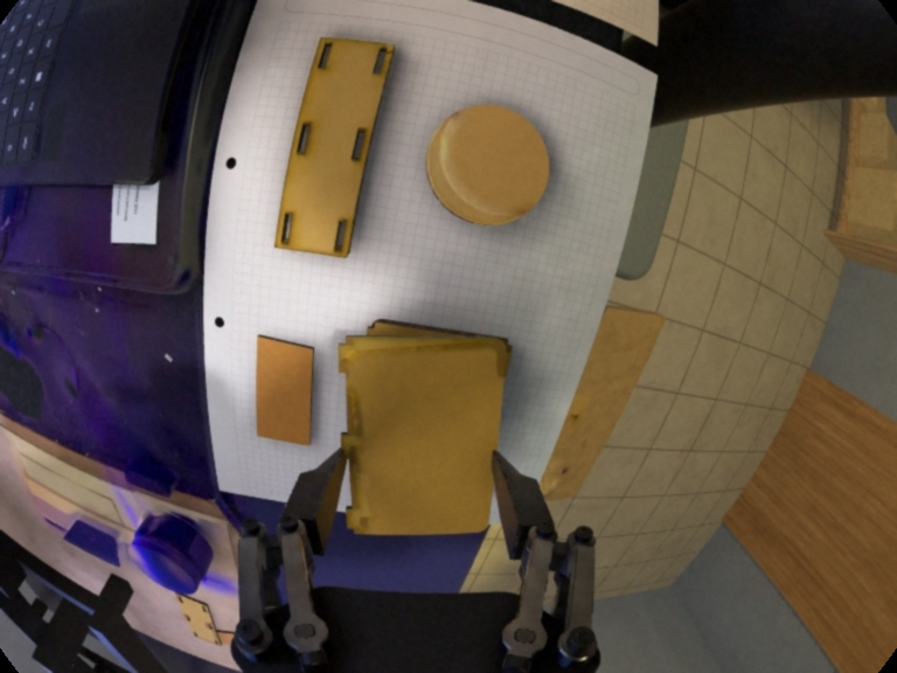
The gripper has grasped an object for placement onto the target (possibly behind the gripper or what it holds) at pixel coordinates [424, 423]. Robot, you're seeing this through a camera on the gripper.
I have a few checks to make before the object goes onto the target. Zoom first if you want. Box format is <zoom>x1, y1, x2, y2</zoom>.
<zoom>230, 250, 570, 590</zoom>
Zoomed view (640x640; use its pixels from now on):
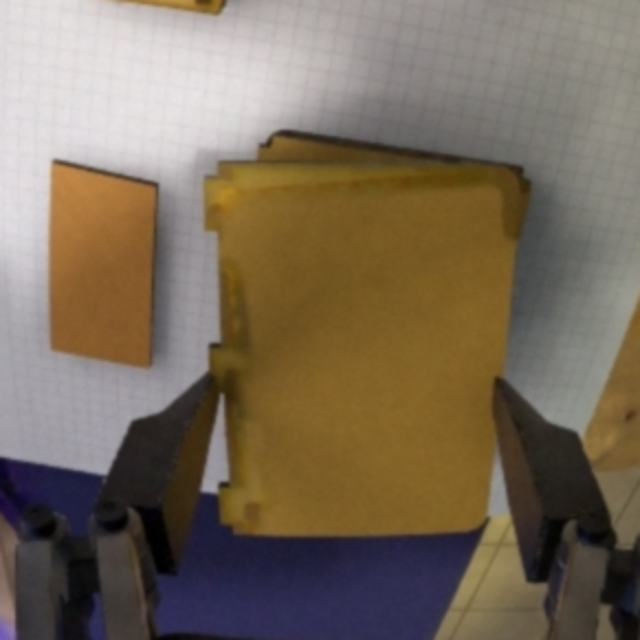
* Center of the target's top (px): (365, 327)
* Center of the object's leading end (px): (357, 367)
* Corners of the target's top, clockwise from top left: (259, 131), (537, 177), (448, 468), (223, 445)
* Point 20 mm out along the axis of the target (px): (369, 368)
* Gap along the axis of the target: 23.6 mm
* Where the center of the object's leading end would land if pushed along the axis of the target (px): (353, 318)

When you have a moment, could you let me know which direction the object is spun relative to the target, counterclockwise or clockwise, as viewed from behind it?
Counterclockwise

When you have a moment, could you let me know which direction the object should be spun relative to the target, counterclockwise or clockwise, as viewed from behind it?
Clockwise

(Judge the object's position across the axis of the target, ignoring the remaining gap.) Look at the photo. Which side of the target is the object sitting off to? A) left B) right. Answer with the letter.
A

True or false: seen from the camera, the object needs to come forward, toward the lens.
False

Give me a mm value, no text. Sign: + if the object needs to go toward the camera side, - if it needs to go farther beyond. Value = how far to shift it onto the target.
-3.3

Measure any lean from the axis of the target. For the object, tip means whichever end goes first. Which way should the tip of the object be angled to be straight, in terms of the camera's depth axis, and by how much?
Toward the camera, 10.6°
